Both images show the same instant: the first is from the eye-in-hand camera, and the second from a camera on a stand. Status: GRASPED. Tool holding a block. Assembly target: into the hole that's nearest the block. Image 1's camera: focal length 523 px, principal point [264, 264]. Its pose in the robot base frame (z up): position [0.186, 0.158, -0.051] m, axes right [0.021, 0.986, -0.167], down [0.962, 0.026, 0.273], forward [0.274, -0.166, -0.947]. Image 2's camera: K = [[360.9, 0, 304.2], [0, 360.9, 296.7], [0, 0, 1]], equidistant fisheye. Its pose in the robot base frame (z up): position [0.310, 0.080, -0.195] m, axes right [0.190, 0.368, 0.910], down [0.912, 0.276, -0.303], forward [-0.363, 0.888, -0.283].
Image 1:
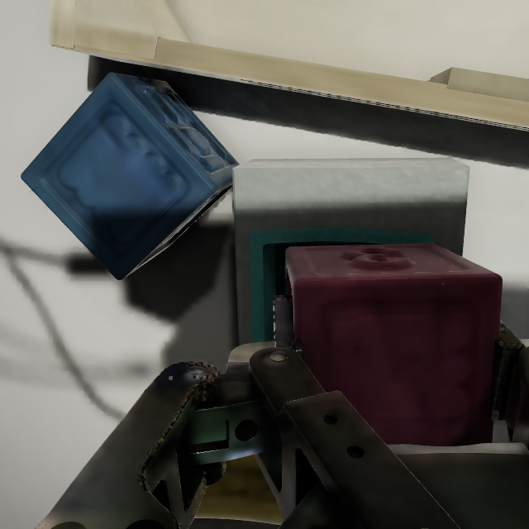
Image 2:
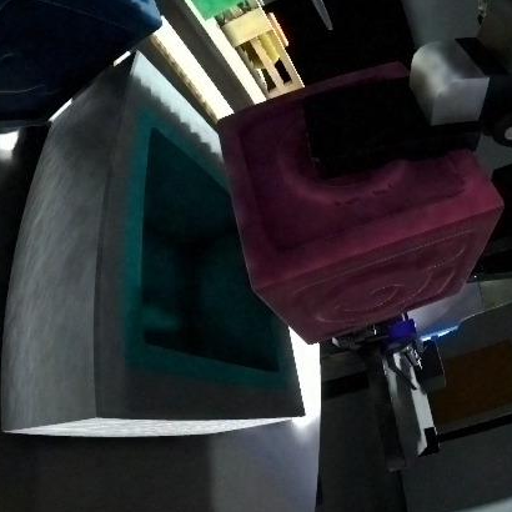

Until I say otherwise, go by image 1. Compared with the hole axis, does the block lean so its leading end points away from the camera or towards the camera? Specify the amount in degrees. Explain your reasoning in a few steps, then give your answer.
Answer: Leading end at [359, 316]
50 mm back along its center line: [393, 371]
If it were straight, that would be at [360, 385]
The difference has a component of 14.4 px towards the camera
At about 3.38 px/mm, that's 14.4 / 3.38 = 4.3 mm
Its rear end leans asin(4.3 / 50) = 5° that way, so its leading end points away from the camera
=> away, 5 deg

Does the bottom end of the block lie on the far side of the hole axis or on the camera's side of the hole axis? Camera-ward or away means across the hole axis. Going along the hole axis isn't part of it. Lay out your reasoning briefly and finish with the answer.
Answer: Image 1: leading end at [359, 316], hole at [337, 316]
Image 2: leading end at [263, 241], hole at [217, 256]
Let g be the gap along the axis, d the offset away from image 1's camera, and s the offset to the right in image 1
s ≈ 8.2 mm
In image 1 it looks -0.6 mm out along the axis: 0.37 g + 0.93 d - 0.05 s = -0.6
In image 2 it looks 13.6 mm out along the axis: 0.89 g - 0.26 d + 0.38 s = 13.6
Solving: g = 10.5 mm, d = -4.4 mm
=> camera's side

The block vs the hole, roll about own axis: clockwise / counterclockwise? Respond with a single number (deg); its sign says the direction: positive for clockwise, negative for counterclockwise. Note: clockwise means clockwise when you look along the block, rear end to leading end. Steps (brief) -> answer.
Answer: Across its leading end, its midline runs from [286, 318] to [433, 315]
Matched to the hole, that would run from [286, 317] to [433, 315]
So it's rolled about 1° counterclockwise
=> -1

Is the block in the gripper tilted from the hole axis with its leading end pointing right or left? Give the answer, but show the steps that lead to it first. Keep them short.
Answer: Leading end at [359, 316]
50 mm back along its center line: [393, 371]
If it were straight, that would be at [360, 385]
The difference has a component of 32.4 px right
At about 3.83 px/mm, that's 32.4 / 3.83 = 8.5 mm
Its rear end leans asin(8.5 / 50) = 10° that way, so its leading end points left
=> left
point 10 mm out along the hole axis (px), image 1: [336, 326]
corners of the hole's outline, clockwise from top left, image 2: [151, 121], [254, 216], [280, 374], [143, 342]
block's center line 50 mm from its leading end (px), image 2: [427, 185]
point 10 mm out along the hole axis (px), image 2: [248, 243]
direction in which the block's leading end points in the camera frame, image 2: [-0.94, 0.33, 0.10]
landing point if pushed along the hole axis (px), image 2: [231, 254]
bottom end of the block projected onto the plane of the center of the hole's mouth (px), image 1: [359, 306]
